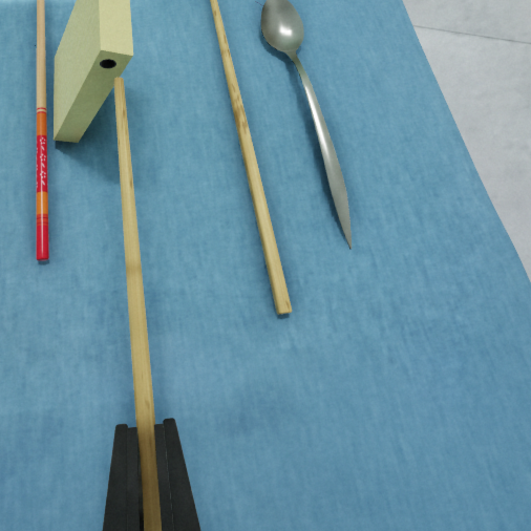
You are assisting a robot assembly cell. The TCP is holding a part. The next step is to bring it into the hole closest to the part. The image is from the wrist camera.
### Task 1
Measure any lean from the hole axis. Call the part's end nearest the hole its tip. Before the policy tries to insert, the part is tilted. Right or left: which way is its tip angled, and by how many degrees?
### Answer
Left, 2 degrees

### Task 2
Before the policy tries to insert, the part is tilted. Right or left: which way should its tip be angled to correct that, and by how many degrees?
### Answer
Right, 2 degrees

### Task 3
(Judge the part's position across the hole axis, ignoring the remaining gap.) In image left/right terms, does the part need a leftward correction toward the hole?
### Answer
Yes

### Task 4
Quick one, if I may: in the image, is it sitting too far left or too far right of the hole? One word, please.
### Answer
right

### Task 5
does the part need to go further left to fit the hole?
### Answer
yes

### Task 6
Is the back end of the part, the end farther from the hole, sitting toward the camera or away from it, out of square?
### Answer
Away from it
